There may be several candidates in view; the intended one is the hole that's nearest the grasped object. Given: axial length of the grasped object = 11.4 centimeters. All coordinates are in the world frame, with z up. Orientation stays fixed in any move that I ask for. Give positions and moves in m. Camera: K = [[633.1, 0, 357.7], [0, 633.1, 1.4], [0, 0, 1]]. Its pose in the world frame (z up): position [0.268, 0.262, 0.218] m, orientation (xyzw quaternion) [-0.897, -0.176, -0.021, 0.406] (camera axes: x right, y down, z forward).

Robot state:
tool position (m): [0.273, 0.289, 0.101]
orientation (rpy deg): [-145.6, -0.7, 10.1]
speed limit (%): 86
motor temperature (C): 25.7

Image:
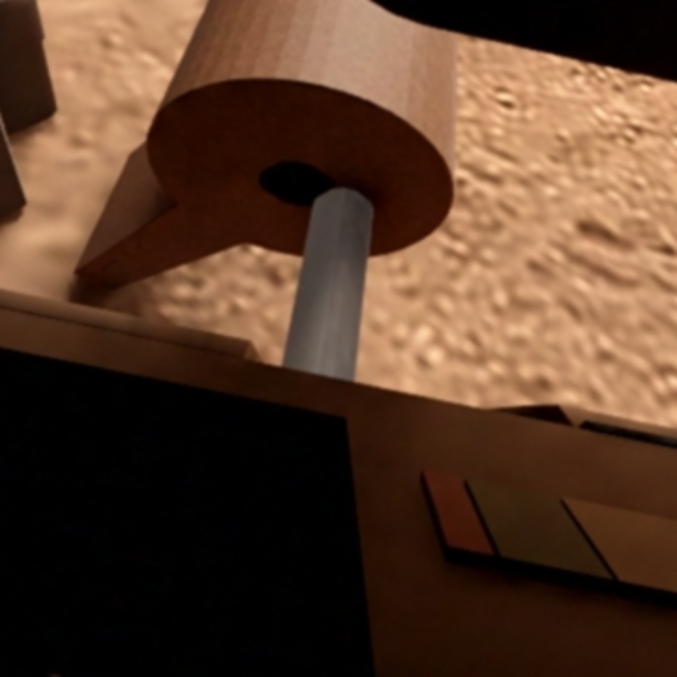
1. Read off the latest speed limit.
86%

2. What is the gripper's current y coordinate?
0.289 m

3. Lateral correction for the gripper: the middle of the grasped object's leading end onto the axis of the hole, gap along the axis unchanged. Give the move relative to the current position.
[-0.010, -0.002, 0.003]
